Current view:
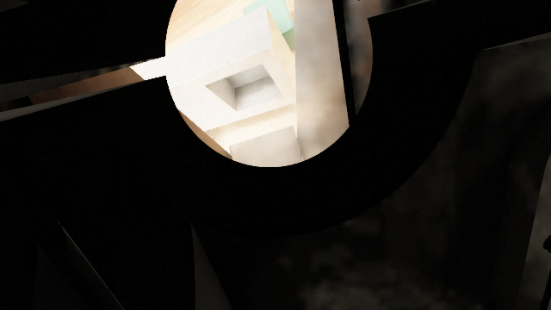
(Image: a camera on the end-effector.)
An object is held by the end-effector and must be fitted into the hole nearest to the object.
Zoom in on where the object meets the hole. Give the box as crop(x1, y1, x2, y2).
crop(180, 20, 360, 200)
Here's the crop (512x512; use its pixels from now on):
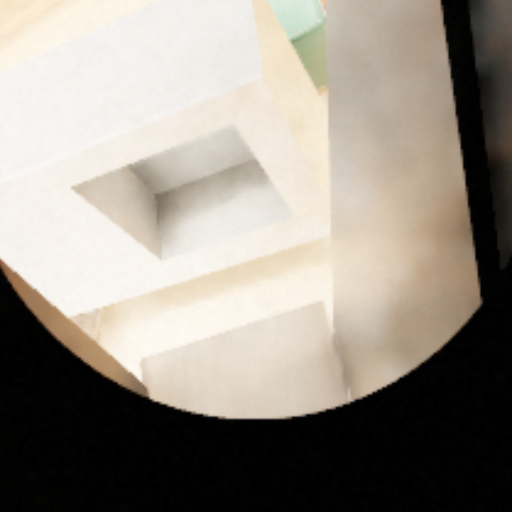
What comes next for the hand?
Tilt the object's rear end 3.5 degrees left and 4.9 degrees farther from the camera, pivoting on its leading end. Turn it 5.2 degrees counterclockwise, as seen from its rear end. Move the object 8.0 mm left and 5.7 mm farther from the camera. Then slide it straight in.
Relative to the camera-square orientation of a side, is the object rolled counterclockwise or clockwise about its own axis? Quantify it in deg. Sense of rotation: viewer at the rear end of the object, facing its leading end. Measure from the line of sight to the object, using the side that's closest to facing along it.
counterclockwise, 12.7 degrees
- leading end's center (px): [256, 360]
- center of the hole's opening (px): [191, 203]
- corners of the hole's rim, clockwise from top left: [69, 187], [233, 123], [295, 217], [161, 261]
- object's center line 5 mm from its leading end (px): [261, 387]
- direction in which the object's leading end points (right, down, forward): [-0.20, -0.91, 0.37]
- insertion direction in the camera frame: [-0.14, -0.95, 0.29]
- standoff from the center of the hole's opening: 36.0 mm
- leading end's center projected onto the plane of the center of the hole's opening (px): [230, 181]
